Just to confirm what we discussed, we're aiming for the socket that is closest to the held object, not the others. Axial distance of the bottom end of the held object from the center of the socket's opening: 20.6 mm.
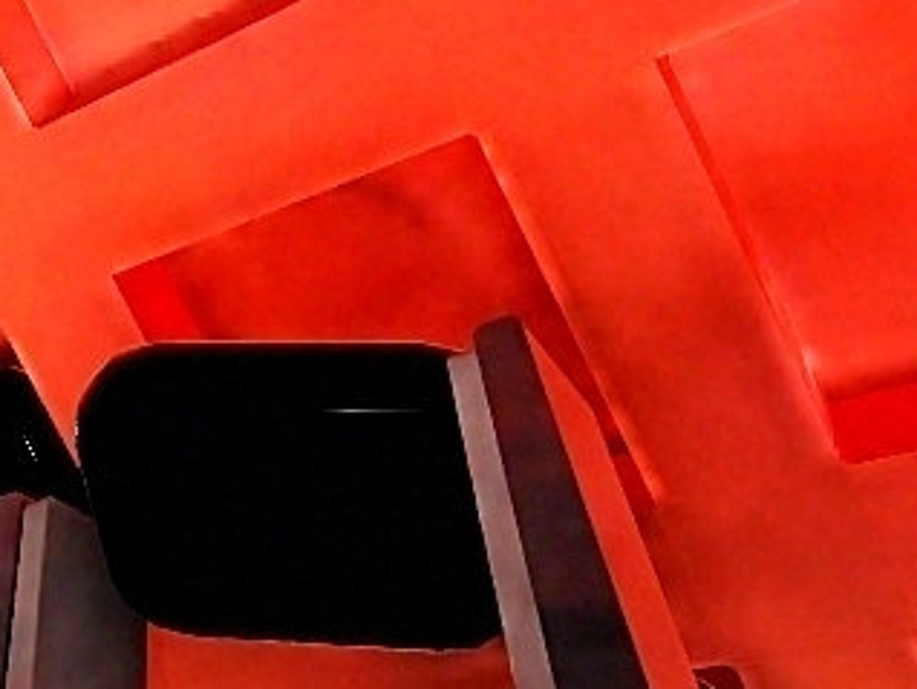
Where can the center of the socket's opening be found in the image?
(366, 384)

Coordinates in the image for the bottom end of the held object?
(307, 461)

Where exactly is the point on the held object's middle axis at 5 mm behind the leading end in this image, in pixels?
(301, 500)

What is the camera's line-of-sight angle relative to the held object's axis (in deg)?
46.1°

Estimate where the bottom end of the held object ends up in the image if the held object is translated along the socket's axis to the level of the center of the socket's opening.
(353, 362)

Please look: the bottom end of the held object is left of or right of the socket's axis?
Left

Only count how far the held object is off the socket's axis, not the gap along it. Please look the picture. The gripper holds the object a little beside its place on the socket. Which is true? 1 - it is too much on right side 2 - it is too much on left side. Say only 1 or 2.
2

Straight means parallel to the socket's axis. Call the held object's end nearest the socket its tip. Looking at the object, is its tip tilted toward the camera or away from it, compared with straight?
toward

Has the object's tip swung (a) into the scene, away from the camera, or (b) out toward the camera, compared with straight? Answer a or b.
b

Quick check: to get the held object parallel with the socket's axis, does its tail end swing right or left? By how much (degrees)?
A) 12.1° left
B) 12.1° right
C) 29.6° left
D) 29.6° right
A

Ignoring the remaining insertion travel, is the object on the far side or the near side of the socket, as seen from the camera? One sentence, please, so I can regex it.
It is on the near side.

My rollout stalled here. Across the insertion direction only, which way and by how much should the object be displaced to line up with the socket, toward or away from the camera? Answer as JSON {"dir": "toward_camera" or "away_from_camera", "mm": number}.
{"dir": "away_from_camera", "mm": 2.0}

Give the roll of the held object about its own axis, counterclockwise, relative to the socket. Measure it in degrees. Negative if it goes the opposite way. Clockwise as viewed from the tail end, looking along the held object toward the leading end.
-23.5

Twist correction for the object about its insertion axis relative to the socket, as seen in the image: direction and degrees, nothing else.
counterclockwise 23.5°

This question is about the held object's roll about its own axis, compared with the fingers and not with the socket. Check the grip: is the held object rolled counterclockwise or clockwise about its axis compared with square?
Clockwise

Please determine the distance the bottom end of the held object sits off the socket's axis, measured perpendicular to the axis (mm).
3.2 mm
